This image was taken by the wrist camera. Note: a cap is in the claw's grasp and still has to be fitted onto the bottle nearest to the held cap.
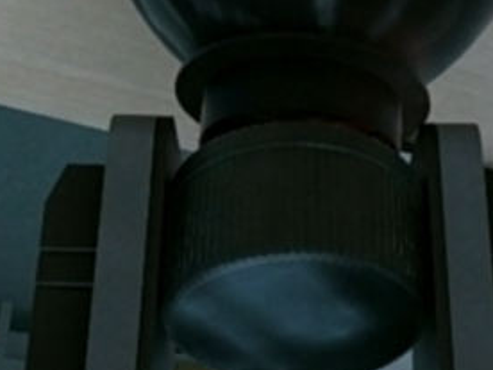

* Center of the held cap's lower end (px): (297, 205)
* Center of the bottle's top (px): (303, 104)
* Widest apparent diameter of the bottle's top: 257 px
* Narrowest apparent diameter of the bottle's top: 115 px
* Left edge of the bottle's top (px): (173, 93)
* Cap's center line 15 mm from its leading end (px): (297, 310)
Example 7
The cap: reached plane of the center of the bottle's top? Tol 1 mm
No
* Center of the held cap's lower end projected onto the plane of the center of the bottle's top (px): (304, 105)
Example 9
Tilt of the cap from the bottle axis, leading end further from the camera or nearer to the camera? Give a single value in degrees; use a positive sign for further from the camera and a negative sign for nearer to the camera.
16
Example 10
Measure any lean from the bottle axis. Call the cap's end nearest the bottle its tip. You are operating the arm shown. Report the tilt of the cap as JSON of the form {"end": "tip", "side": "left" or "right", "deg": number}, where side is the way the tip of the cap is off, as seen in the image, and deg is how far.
{"end": "tip", "side": "left", "deg": 3}
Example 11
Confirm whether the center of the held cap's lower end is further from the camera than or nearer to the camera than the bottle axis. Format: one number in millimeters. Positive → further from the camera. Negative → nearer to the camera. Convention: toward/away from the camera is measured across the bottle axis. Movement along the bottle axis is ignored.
0.2
